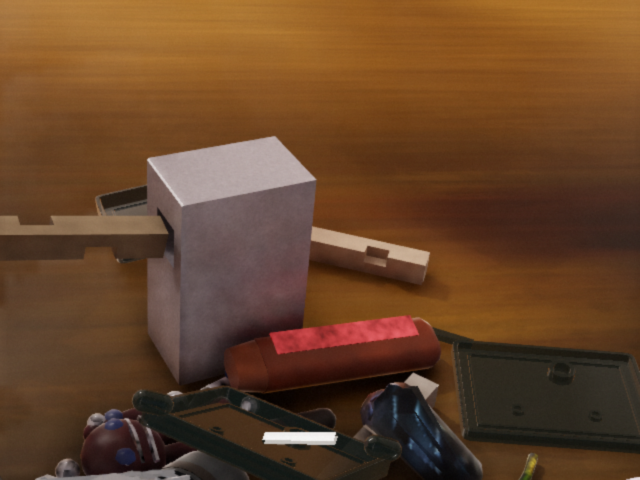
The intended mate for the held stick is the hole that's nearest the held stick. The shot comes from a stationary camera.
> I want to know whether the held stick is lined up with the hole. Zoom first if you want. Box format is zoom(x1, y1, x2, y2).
zoom(40, 150, 230, 340)
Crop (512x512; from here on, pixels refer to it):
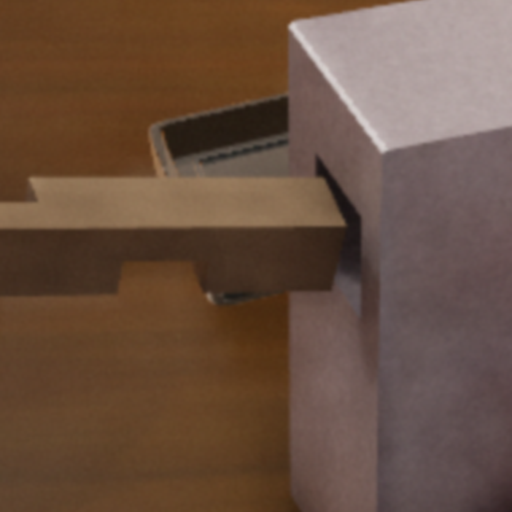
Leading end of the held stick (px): x=327, y=234
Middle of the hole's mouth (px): x=338, y=235
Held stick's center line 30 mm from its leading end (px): x=56, y=236
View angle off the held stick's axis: 71°
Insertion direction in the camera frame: [0.88, -0.19, 0.43]
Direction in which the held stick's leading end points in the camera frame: [0.89, -0.01, 0.46]
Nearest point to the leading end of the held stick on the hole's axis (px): x=320, y=239
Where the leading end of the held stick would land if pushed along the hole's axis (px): x=345, y=230
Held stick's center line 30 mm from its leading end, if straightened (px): x=60, y=289

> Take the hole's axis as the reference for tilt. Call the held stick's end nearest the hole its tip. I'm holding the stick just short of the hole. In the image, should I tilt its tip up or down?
Up

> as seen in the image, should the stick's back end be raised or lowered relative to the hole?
it should be lowered.

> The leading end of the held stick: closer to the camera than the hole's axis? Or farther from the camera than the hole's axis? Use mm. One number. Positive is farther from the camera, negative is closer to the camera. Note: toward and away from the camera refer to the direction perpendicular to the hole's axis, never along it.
-3.0

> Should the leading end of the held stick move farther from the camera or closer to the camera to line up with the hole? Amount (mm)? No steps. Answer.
Farther, 3.0 mm

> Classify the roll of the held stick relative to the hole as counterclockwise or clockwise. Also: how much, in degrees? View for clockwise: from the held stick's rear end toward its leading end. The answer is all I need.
Clockwise, 4°
